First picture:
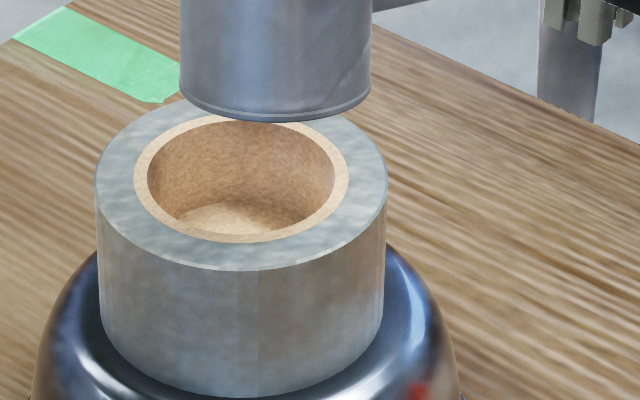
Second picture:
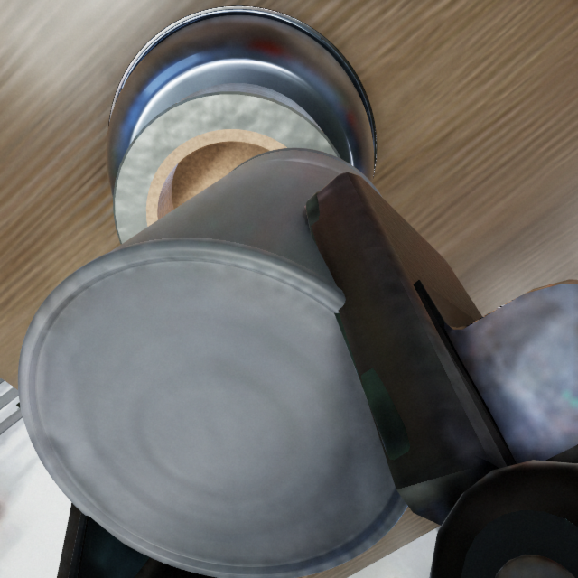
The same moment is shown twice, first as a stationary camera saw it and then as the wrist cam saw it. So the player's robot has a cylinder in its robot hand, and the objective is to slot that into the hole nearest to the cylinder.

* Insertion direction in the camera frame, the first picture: [-0.02, 0.79, 0.61]
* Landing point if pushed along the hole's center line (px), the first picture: [274, 212]
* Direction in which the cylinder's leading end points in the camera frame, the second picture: [0.16, -0.39, 0.91]
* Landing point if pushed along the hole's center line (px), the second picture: [288, 202]
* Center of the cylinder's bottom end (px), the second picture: [296, 247]
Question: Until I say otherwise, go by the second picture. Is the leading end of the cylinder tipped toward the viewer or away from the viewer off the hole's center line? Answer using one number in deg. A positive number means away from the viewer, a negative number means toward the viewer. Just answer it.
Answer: 2
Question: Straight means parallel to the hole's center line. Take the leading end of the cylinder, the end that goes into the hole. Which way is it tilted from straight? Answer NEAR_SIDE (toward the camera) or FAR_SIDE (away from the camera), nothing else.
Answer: FAR_SIDE
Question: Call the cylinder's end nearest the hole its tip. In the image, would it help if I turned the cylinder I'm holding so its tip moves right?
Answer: No
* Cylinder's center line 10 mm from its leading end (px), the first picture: [275, 44]
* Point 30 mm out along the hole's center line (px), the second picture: [229, 259]
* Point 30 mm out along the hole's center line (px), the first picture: [240, 70]
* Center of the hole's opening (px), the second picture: [235, 220]
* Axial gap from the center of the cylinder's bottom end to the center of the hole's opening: 35.7 mm
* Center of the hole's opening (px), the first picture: [241, 175]
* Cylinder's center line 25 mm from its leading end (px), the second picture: [276, 292]
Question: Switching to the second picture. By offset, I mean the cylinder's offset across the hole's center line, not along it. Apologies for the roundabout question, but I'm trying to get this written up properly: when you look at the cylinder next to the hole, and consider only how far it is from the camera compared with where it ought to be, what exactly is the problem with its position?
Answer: It's too close to the camera
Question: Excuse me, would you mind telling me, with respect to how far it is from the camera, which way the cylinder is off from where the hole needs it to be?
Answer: Too near the camera
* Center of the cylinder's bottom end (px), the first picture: [275, 86]
